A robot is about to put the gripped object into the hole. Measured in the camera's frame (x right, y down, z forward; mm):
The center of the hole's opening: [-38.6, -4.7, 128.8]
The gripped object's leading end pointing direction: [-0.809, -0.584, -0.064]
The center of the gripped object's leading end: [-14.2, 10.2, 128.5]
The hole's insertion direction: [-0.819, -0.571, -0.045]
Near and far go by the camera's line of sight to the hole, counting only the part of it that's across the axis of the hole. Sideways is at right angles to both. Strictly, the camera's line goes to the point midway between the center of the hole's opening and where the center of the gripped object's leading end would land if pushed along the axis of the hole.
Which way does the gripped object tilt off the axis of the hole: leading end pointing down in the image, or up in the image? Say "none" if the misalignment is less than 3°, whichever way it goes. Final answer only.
none
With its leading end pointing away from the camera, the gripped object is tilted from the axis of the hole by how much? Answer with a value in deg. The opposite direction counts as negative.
-1
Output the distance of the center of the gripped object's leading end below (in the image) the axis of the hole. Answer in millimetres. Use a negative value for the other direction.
-2
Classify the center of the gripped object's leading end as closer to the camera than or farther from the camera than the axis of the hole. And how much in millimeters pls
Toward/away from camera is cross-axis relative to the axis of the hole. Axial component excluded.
closer, 2 mm
